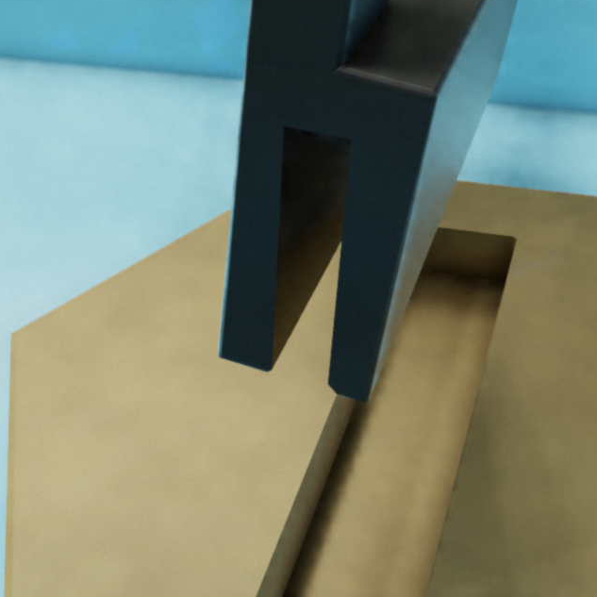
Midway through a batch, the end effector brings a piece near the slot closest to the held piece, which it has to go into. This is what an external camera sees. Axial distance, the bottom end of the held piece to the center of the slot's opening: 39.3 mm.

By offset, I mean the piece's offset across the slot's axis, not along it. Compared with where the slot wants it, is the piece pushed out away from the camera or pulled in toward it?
Pushed out

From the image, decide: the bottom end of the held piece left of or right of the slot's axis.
Left

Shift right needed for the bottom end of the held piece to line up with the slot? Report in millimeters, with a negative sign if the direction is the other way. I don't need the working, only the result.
1

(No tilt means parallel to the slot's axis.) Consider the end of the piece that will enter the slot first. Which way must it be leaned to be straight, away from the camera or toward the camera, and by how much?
Away from the camera, 4°

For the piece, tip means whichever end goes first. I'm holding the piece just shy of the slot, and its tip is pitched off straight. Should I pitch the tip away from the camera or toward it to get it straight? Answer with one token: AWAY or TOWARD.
AWAY

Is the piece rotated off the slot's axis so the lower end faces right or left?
Left

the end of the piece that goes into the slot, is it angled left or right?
left
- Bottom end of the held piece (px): (390, 186)
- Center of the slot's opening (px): (404, 398)
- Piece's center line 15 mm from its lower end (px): (411, 83)
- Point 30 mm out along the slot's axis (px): (400, 250)
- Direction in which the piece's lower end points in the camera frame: [-0.15, 0.78, 0.61]
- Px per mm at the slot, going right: 6.3
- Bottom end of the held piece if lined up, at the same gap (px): (399, 194)
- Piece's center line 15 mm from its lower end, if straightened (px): (386, 85)
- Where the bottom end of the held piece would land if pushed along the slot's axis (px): (397, 389)
